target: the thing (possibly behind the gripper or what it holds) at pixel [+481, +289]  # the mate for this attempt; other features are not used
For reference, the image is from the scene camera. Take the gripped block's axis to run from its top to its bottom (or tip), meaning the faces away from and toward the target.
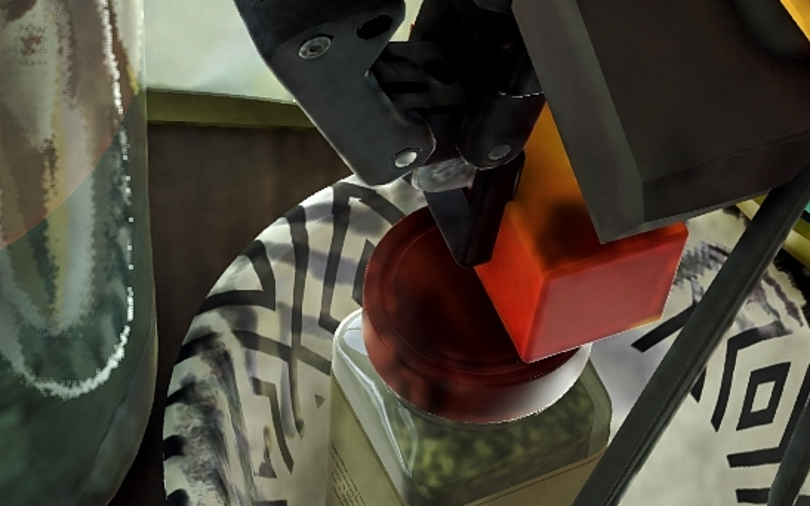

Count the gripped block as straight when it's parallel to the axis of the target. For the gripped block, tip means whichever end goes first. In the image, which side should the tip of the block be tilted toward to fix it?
Right
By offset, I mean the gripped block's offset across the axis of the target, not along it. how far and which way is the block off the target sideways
6.5 mm right
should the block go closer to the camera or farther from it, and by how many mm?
closer to the camera, 11.8 mm
